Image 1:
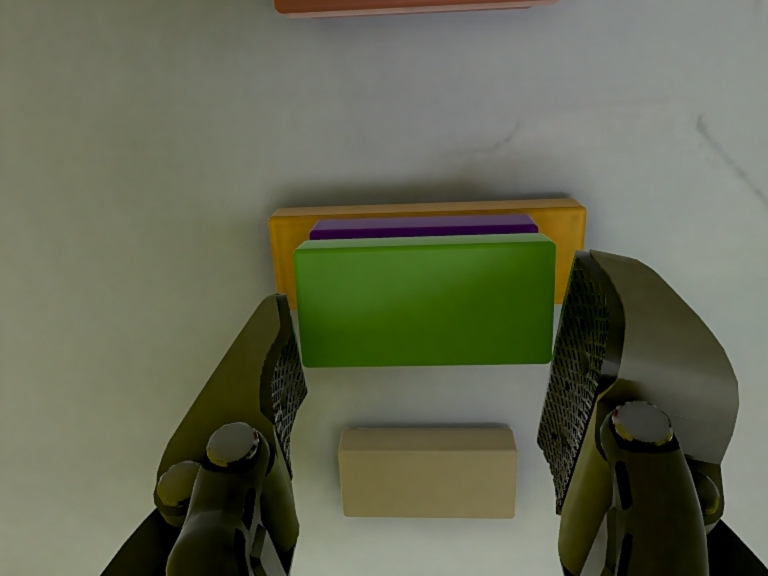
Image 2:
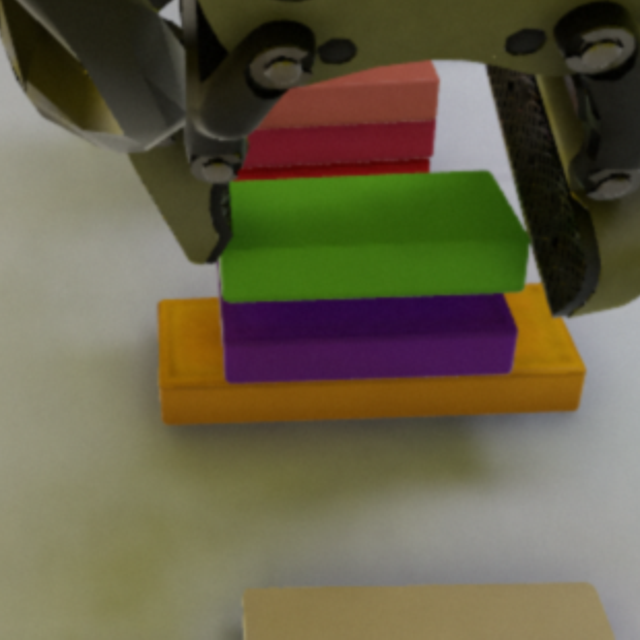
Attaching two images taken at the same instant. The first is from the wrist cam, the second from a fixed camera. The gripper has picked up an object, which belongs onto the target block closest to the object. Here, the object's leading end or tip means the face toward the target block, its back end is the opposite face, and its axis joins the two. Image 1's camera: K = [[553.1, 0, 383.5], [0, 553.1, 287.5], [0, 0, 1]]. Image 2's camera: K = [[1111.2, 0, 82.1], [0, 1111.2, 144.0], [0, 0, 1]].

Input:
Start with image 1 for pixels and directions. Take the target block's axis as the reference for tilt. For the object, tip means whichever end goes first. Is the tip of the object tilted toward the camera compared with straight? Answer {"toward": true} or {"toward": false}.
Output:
{"toward": false}

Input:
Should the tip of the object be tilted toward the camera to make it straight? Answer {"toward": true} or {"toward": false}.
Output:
{"toward": true}

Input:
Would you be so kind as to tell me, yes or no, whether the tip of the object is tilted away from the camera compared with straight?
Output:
Yes
